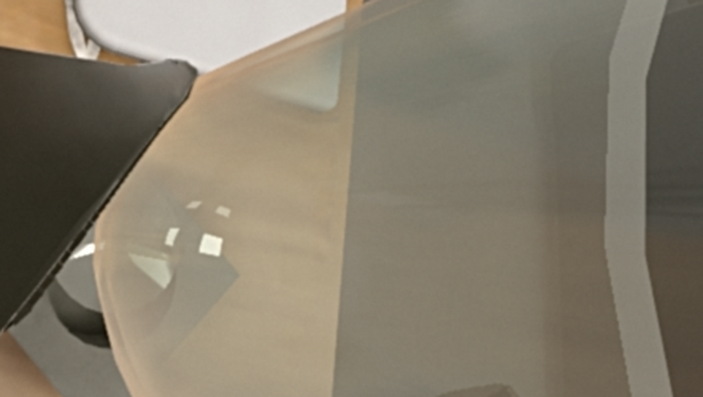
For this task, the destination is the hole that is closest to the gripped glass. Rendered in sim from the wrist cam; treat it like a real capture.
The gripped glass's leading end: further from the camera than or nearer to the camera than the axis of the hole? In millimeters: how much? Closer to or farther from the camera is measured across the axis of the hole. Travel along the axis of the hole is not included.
6.1 mm nearer
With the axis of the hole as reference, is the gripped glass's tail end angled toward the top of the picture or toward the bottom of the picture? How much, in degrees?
1 deg down
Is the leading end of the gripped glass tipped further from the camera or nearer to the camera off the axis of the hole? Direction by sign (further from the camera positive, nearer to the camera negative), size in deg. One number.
3
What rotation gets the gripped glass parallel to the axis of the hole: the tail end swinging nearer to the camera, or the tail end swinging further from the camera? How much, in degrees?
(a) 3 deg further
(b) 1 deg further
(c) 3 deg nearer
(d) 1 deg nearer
a
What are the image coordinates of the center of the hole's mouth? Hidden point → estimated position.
(113, 275)
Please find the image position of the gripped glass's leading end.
(115, 240)
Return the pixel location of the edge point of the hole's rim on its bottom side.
(101, 348)
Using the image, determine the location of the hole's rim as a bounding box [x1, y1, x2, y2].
[46, 205, 176, 348]
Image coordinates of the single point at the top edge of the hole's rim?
(125, 207)
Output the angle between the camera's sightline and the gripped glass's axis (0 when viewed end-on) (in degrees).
14
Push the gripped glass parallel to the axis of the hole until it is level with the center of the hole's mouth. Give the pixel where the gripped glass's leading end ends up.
(106, 239)
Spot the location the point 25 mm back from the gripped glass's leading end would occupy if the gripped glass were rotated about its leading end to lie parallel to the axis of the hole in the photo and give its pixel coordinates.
(135, 242)
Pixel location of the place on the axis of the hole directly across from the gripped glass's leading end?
(123, 277)
